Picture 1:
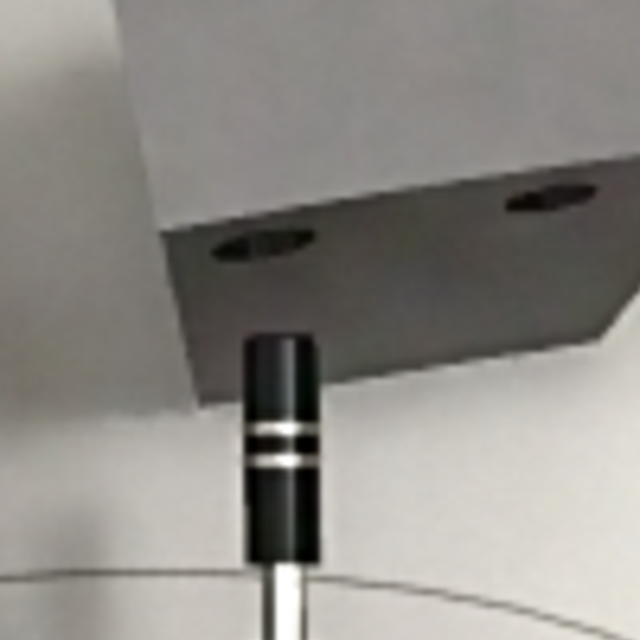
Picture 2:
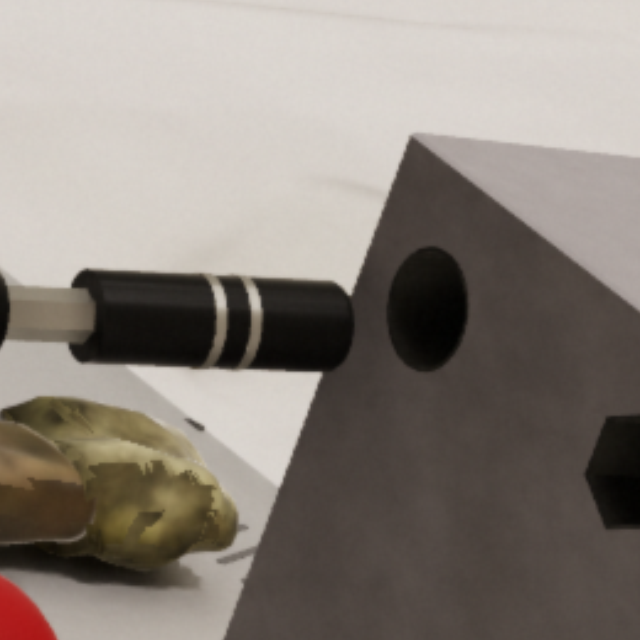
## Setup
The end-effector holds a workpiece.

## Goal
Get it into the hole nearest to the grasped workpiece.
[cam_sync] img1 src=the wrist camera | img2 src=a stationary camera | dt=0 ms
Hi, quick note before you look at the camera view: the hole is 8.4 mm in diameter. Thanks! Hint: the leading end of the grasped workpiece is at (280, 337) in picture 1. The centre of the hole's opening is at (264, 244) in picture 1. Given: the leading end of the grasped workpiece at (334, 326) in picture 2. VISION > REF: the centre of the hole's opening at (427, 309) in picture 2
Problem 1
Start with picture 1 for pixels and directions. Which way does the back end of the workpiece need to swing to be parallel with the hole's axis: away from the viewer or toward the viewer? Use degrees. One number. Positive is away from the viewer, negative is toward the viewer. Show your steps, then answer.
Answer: If it were straight, the workpiece would be seen about 78° from end-on
It's seen about 84° from end-on
Its back end leans 84 - 78 = 6° away from the viewer, so its leading end points toward the viewer
Answer: -6
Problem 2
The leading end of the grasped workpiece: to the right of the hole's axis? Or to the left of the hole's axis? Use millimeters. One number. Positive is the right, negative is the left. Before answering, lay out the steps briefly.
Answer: Leading end at (280, 337), hole at (264, 244)
Gap along the axis ≈ 7.7 mm
Pushed straight in, it lands at (263, 251)
Its miss has a component of 2.4 px to the left
Scale that way ≈ 11.84 px/mm
Offset = 2.4 / 11.84 = 0.2 mm
Answer: -0.2
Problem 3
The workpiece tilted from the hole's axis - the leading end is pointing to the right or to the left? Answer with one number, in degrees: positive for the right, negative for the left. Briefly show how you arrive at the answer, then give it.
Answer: Leading end at (280, 337)
20 mm back along its center line: (283, 572)
If it were straight, that would be at (324, 567)
The difference has a component of 41.4 px to the left
At about 11.88 px/mm, that's 41.4 / 11.88 = 3.5 mm
Its back end leans asin(3.5 / 20) = 10° that way, so its leading end points to the right
Answer: 10
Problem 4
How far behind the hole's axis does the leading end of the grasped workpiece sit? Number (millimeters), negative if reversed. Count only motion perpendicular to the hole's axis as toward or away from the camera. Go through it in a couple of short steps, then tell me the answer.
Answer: Picture 1: leading end at (280, 337), hole at (264, 244)
Picture 2: leading end at (334, 326), hole at (427, 309)
Let g be the gap along the axis, d the offset away from picture 1's camera, and s the offset to the right in picture 1
s ≈ -0.2 mm
In picture 1 it looks 8.0 mm out along the axis: 0.97 g + 0.25 d = 8.0
In picture 2 it looks 1.8 mm across the axis (down is positive): 0.93 d + 0.36 s = 1.8
Solving: g = 7.7 mm, d = 2.0 mm
Answer: 2.0
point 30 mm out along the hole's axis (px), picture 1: (331, 591)
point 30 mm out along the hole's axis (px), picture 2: (92, 282)
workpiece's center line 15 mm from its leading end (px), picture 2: (143, 318)
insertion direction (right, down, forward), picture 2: [0.75, 0.06, 0.66]
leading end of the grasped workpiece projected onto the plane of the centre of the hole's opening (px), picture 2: (417, 333)
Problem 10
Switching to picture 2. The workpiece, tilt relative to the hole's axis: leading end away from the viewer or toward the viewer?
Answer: toward
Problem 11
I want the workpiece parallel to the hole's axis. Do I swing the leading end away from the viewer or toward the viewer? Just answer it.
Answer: away
